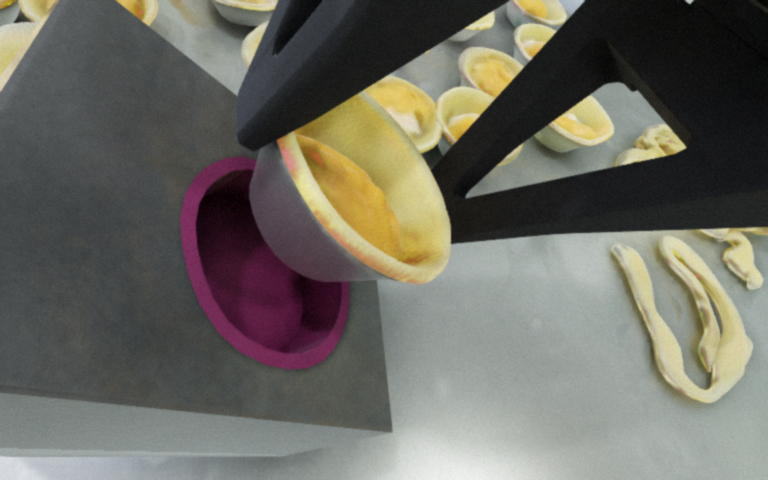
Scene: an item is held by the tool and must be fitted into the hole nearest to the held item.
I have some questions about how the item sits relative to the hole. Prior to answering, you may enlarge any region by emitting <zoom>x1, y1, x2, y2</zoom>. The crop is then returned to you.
<zoom>80, 40, 430, 390</zoom>
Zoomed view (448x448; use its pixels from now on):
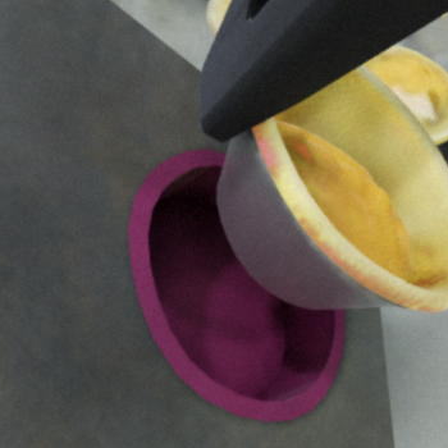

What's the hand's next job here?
Swing the item's tail end 7 deg toward the bottom of the picture, pivoting on its leading end. Shift the item 0.5 cm toward the bottom of the picture and 0.5 cm toward the viewer. Then guide it straight in.
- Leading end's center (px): (285, 234)
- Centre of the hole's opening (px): (256, 277)
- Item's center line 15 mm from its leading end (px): (342, 190)
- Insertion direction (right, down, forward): [-0.82, 0.38, 0.43]
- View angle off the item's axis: 55 deg
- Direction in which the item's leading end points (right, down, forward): [-0.75, 0.48, 0.46]
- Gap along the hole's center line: 0.7 cm
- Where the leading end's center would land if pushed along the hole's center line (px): (258, 248)
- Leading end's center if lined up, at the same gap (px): (283, 263)
